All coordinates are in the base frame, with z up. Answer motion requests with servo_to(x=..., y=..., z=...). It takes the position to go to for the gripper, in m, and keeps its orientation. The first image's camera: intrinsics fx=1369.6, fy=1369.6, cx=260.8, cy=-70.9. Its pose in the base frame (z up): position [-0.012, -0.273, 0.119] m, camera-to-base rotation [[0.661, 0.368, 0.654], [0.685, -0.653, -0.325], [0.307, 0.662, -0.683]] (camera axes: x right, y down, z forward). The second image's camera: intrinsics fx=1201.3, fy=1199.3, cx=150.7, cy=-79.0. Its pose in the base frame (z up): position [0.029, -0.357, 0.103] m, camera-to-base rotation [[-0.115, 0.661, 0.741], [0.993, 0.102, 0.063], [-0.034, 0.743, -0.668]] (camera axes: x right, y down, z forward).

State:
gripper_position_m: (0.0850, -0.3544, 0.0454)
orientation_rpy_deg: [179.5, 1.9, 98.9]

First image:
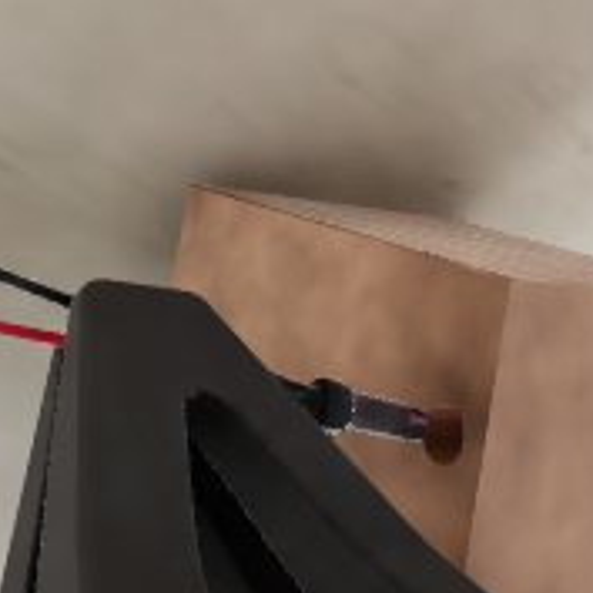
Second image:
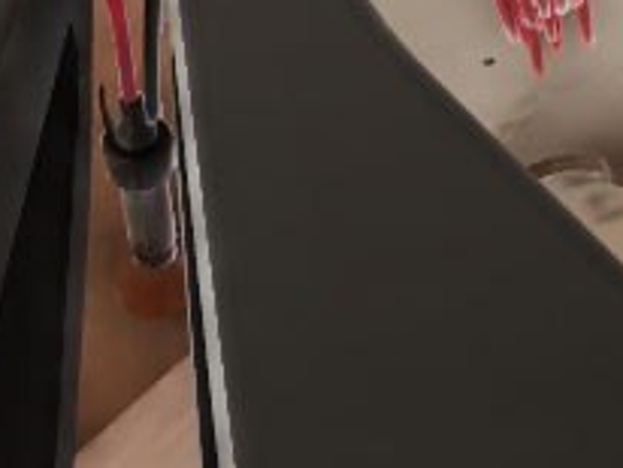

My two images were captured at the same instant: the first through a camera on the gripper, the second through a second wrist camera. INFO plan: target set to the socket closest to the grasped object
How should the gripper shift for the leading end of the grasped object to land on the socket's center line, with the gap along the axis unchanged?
servo_to(x=0.0850, y=-0.3543, z=0.0463)

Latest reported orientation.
[179.5, 1.9, 98.9]
